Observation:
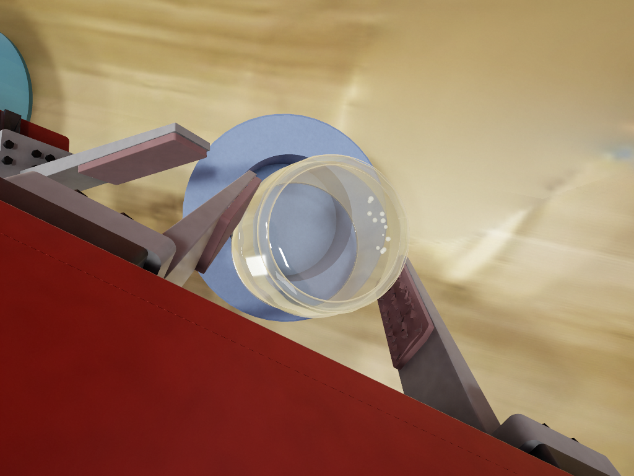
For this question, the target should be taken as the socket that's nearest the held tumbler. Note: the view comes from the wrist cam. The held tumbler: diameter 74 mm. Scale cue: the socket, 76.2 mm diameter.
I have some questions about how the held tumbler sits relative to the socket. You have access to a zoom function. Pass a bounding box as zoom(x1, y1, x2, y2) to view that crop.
zoom(180, 140, 480, 440)
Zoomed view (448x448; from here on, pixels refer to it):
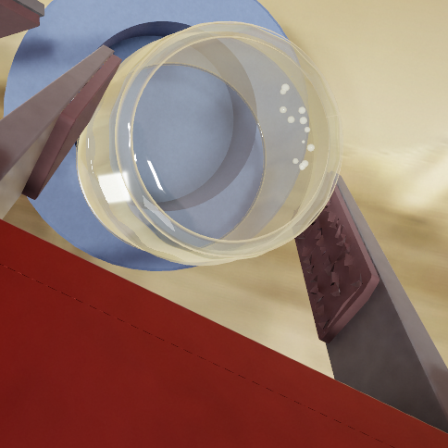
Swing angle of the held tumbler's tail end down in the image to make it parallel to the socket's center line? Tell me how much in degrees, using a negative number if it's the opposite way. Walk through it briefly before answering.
Leading end at [174, 157]
50 mm back along its center line: [203, 147]
If it were straight, that would be at [209, 162]
The difference has a component of 14.5 px up in the image
At about 3.37 px/mm, that's 14.5 / 3.37 = 4.3 mm
Its tail end leans asin(4.3 / 50) = 5° that way, so its leading end points down in the image
Answer: 5
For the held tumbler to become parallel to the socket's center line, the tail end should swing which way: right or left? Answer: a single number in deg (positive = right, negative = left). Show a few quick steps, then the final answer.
Leading end at [174, 157]
50 mm back along its center line: [203, 147]
If it were straight, that would be at [209, 162]
The difference has a component of 5.9 px left
At about 3.25 px/mm, that's 5.9 / 3.25 = 1.8 mm
Its tail end leans asin(1.8 / 50) = 2° that way, so its leading end points right
Answer: 2
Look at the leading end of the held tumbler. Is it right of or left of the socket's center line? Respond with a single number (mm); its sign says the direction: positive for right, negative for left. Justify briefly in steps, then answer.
Leading end at [174, 157], socket at [168, 116]
Gap along the axis ≈ 10.1 mm
Pushed straight in, it lands at [169, 156]
Its miss has a component of 1.3 px right
Scale that way ≈ 2.44 px/mm
Offset = 1.3 / 2.44 = 0.5 mm
Answer: 0.5
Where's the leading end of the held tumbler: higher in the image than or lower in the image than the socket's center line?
Lower
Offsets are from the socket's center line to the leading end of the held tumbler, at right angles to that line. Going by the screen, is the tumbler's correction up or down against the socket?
The correction is up on the screen.
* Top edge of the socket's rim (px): [167, 21]
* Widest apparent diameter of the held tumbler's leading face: 193 px
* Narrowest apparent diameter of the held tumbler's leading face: 188 px
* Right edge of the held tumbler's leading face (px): [265, 156]
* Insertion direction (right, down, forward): [-0.26, -0.01, 0.96]
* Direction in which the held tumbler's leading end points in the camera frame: [-0.23, 0.08, 0.97]
